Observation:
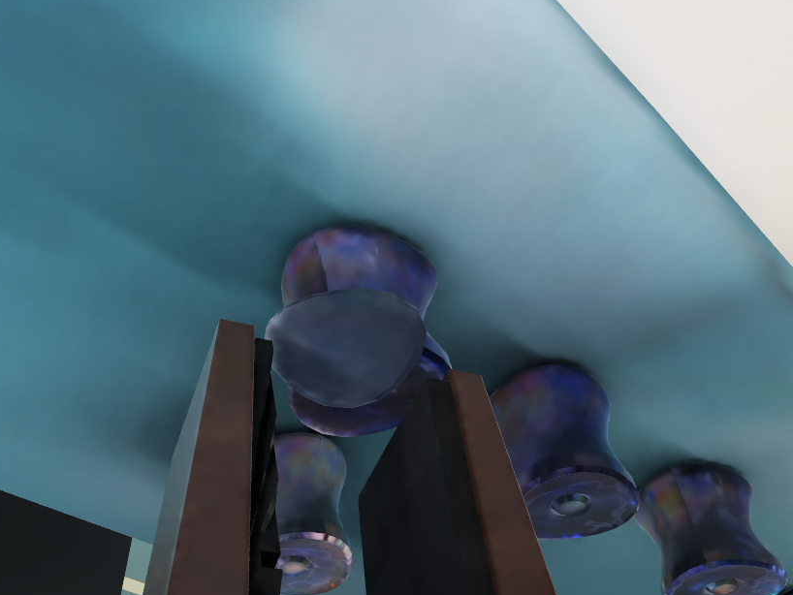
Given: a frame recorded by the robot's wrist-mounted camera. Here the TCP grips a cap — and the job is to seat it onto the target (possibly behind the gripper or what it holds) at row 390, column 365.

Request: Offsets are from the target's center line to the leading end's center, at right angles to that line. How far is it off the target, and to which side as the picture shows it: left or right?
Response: 2.1 mm to the left
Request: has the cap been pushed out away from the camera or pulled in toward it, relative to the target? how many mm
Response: pulled in toward the camera, 12.7 mm
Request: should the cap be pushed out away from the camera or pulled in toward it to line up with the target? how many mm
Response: pushed out away from the camera, 12.7 mm
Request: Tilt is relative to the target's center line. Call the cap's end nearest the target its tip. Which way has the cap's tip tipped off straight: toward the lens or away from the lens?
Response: Away from the lens, by 7°.
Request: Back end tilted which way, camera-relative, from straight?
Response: Toward the camera.
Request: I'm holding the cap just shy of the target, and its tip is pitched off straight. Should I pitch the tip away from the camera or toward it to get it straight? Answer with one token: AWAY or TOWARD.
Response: TOWARD
